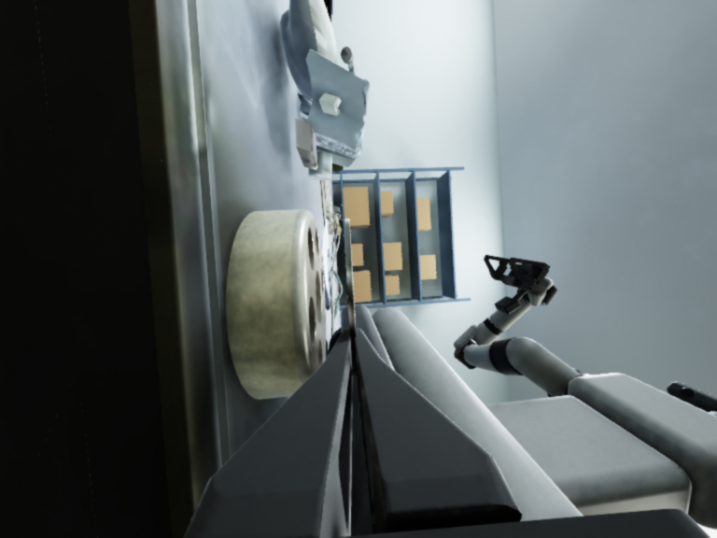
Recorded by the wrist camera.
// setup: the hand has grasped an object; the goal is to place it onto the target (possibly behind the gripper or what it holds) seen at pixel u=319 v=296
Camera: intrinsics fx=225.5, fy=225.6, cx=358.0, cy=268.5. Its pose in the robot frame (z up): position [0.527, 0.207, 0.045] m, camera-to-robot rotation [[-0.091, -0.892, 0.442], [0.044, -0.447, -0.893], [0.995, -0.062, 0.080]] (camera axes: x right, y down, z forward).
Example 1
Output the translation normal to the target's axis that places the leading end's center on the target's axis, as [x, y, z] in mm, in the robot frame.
[0.2, -0.6, 0.0]
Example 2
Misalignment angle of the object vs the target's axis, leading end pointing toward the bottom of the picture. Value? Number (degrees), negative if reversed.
-1
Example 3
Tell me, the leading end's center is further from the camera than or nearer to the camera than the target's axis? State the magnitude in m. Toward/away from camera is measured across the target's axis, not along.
Hard to tell from this view: probably between 0.0110 m nearer and 0.0140 m further. A closer look or another angle would help.
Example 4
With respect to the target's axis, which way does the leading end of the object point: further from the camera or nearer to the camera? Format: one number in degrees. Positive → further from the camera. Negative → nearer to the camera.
3
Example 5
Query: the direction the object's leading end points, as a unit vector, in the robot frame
[0.03, -0.05, -1.00]
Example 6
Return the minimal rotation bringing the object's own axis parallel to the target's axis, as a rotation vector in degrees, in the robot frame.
[3, 2, 0]
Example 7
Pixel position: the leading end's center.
(349, 294)
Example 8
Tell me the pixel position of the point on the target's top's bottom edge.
(323, 383)
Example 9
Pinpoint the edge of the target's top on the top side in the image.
(315, 216)
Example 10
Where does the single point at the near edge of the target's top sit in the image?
(306, 297)
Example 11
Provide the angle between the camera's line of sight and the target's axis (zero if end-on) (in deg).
84
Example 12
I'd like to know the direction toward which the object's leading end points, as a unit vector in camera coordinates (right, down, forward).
[-1.00, 0.06, -0.03]
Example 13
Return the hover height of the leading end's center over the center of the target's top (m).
0.0188
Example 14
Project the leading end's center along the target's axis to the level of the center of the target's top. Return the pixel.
(319, 296)
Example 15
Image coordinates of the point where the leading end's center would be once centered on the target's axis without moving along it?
(349, 294)
